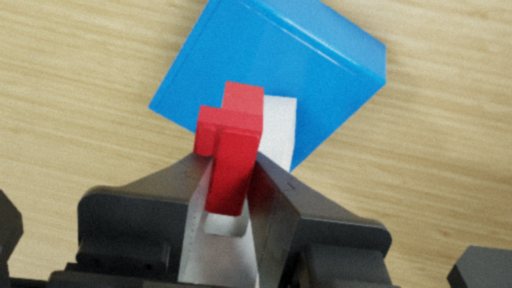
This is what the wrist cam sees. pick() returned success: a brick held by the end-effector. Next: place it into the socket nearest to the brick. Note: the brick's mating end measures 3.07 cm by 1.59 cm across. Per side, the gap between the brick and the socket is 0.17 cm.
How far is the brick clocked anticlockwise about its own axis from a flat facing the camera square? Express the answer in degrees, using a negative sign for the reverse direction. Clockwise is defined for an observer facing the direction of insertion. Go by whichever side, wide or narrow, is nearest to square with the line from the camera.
4
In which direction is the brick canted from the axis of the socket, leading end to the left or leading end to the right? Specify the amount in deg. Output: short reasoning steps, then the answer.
Leading end at (225,190)
30 mm back along its center line: (235,140)
If it were straight, that would be at (220,139)
The difference has a component of 15.2 px to the right
At about 2.46 px/mm, that's 15.2 / 2.46 = 6.2 mm
Its rear end leans asin(6.2 / 30) = 12° that way, so its leading end points to the left
=> 12 degrees left
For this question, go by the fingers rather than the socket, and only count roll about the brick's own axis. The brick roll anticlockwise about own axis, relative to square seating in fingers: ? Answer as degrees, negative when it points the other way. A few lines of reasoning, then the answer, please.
Across its leading end, its midline runs from (207,187) to (242,193)
Square in the fingers, that would run from (207,188) to (242,192)
So it's rolled about 2° clockwise
=> -2
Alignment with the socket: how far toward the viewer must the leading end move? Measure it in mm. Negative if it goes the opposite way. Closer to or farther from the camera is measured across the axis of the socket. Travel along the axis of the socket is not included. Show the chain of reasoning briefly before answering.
Leading end at (225,190), socket at (232,206)
Gap along the axis ≈ 10.5 mm
Pushed straight in, it lands at (226,206)
Its miss has a component of 0.5 px away from the viewer
Scale that way ≈ 1.62 px/mm
Offset = 0.5 / 1.62 = 0.3 mm
=> 0.3
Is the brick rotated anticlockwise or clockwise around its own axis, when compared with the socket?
anticlockwise
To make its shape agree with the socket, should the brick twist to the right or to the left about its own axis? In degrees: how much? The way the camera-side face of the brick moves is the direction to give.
9 degrees left
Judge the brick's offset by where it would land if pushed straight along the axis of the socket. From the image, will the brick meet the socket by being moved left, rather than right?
No
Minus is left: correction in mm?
2.6 mm
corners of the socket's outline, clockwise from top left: (221,178), (259,182), (244,238), (201,232)
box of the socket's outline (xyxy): [201, 178, 259, 238]
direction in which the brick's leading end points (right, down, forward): [-0.19, 0.74, 0.64]
